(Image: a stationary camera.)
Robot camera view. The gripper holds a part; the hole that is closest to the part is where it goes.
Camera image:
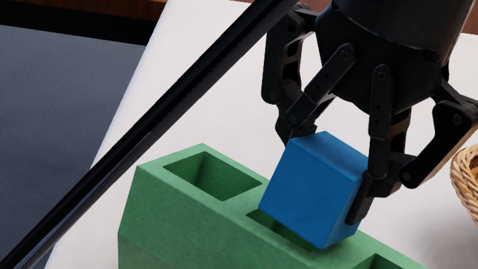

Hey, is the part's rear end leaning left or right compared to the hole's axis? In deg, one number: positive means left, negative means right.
-6

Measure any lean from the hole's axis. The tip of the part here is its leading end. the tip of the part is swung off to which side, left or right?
left

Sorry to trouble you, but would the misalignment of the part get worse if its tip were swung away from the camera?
No

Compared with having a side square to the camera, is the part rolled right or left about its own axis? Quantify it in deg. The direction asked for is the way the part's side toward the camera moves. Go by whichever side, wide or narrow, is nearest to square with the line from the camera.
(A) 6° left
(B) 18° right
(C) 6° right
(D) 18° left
D

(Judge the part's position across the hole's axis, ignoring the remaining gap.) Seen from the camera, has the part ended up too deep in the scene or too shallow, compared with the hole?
Too shallow

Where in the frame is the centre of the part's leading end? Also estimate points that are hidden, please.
[306, 221]

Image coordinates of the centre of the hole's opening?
[297, 223]

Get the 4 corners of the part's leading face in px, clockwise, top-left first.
[256, 207], [293, 195], [354, 235], [320, 250]

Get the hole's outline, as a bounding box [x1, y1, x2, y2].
[244, 195, 348, 252]

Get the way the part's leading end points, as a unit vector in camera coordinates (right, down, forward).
[-0.39, 0.86, 0.33]

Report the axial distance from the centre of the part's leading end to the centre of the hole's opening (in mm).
9.2

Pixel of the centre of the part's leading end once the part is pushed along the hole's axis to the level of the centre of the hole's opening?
[301, 234]
